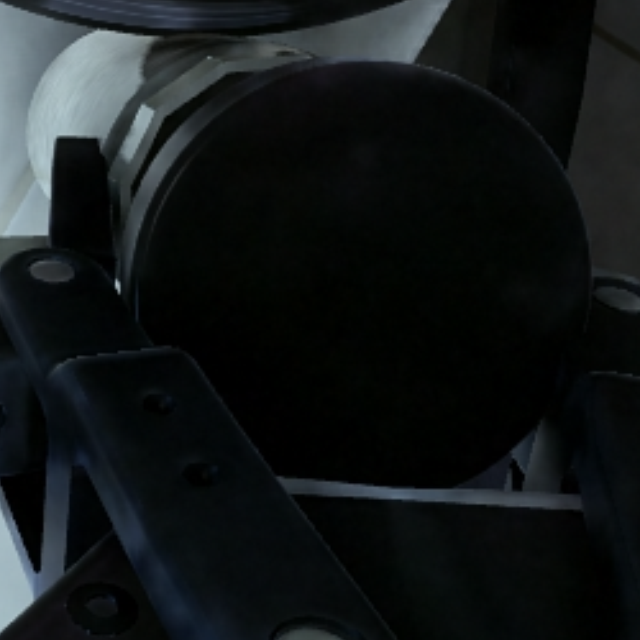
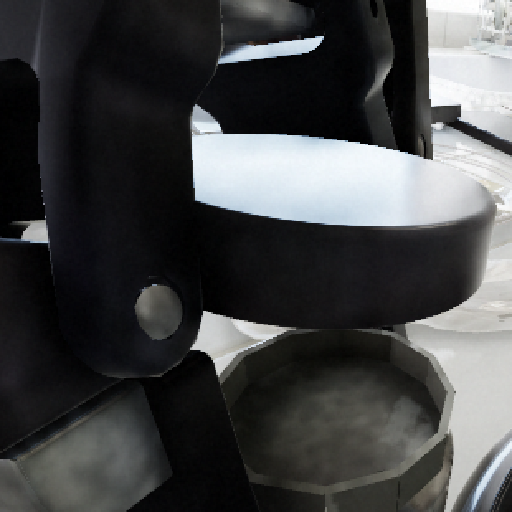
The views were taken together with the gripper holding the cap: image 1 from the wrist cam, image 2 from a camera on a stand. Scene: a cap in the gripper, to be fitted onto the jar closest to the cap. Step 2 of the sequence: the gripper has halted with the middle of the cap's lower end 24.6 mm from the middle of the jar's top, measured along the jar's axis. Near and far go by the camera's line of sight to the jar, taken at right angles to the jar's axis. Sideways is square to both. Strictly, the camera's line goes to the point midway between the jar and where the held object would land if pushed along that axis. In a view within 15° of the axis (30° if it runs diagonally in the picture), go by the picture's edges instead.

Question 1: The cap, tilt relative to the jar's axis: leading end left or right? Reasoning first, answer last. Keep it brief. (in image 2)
Leading end at (325, 249)
10 mm back along its center line: (329, 178)
If it were straight, that would be at (324, 179)
The difference has a component of 4.6 px right
At about 8.06 px/mm, that's 4.6 / 8.06 = 0.6 mm
Its back end leans asin(0.6 / 10) = 3° that way, so its leading end points left
Answer: Left
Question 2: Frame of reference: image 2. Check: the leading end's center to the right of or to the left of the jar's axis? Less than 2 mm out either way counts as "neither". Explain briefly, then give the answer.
Leading end at (325, 249), jar at (336, 392)
Gap along the axis ≈ 24.6 mm
Pushed straight on, it lands at (328, 384)
Its miss has a component of 7.5 px left
Scale that way ≈ 6.44 px/mm
Offset = 7.5 / 6.44 = 1.2 mm
Answer: neither
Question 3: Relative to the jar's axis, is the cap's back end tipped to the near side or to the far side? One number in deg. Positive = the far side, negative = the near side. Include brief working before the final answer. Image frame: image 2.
If it were straight, the cap would be seen about 63° from end-on
It's seen about 68° from end-on
Its back end leans 68 - 63 = 5° to the far side, so its leading end points to the near side
Answer: 5
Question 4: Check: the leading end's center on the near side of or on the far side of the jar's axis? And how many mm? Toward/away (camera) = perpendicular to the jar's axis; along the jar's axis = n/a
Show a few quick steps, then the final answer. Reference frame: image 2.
Image 2: leading end at (325, 249), jar at (336, 392)
Image 1: leading end at (332, 270), jar at (271, 209)
Let g be the gap along the axis, d the offset away from image 2's camera, and s the offset to the right in image 2
s ≈ -1.2 mm
In image 2 it looks 19.6 mm out along the axis: 0.74 g + 0.67 d + 0.01 s = 19.6
In image 1 it looks 8.6 mm out along the axis: 0.36 g - 0.53 d - 0.77 s = 8.6
Solving: g = 24.5 mm, d = 2.2 mm
Answer: 2.2 mm to the far side
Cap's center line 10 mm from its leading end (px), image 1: (360, 293)
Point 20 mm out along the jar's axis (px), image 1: (329, 243)
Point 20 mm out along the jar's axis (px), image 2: (335, 285)
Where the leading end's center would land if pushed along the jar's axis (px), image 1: (260, 224)
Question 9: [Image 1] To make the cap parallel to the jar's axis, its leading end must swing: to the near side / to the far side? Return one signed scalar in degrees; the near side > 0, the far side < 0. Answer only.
5
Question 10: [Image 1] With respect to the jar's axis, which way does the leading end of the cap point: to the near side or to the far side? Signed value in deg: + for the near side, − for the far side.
-5
